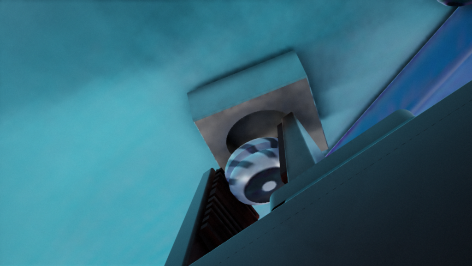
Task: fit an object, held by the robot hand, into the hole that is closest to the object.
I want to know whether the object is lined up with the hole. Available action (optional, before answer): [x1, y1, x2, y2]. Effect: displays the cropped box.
[180, 50, 330, 200]
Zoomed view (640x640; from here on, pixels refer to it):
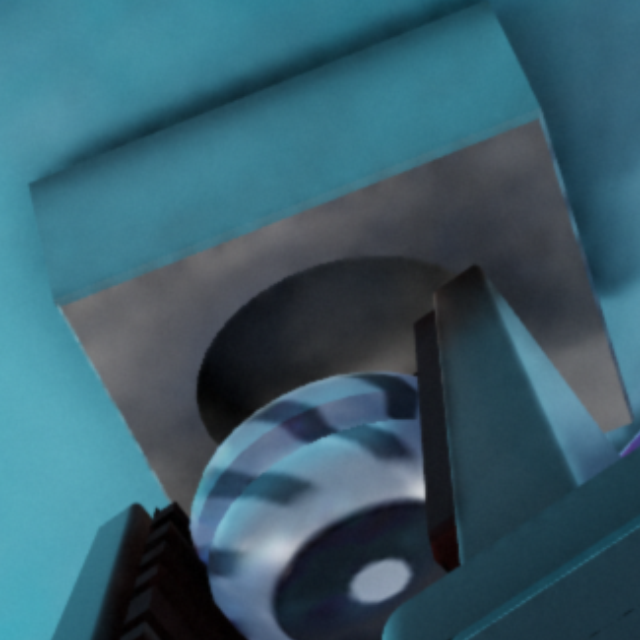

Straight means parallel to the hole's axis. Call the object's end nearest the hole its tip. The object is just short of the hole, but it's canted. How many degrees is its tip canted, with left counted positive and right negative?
+5°

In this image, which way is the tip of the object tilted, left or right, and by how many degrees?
Left, 5 degrees
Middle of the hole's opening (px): [347, 372]
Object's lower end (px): [327, 460]
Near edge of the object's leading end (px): [297, 373]
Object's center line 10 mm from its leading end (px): [371, 560]
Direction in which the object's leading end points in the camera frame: [-0.28, -0.67, 0.69]
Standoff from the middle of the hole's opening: 8.4 mm
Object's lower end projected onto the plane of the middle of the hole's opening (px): [301, 380]
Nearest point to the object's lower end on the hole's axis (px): [374, 451]
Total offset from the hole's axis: 3.5 mm
